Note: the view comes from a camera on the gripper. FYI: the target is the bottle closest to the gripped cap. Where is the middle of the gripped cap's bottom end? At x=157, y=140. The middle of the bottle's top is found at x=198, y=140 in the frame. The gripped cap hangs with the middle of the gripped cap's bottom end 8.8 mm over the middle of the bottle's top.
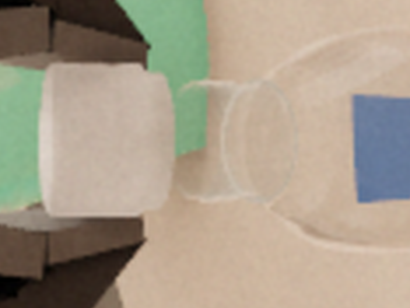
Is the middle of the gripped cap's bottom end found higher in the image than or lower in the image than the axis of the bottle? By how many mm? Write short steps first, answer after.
Leading end at x=157, y=140, bottle at x=198, y=140
Gap along the axis ≈ 8.8 mm
Pushed straight on, it lands at x=191, y=140
Its miss has a component of 0.0 px toward the top of the picture
Scale that way ≈ 4.56 px/mm
Offset = 0.0 / 4.56 = 0.0 mm
=> 0.0 mm
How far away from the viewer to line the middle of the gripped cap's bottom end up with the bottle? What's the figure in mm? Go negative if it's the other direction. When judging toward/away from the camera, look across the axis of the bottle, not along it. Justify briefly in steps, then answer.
Leading end at x=157, y=140, bottle at x=198, y=140
Gap along the axis ≈ 8.8 mm
Pushed straight on, it lands at x=191, y=140
Its miss has a component of 6.2 px away from the viewer
Scale that way ≈ 2.33 px/mm
Offset = 6.2 / 2.33 = 2.7 mm
=> -2.7
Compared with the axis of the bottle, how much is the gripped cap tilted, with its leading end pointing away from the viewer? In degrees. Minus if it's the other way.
-14
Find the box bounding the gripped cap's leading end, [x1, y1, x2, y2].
[142, 72, 175, 208]
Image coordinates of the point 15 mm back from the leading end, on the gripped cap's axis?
x=89, y=139
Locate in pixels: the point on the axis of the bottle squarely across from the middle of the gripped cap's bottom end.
x=163, y=140
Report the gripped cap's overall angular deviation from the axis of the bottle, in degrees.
14°
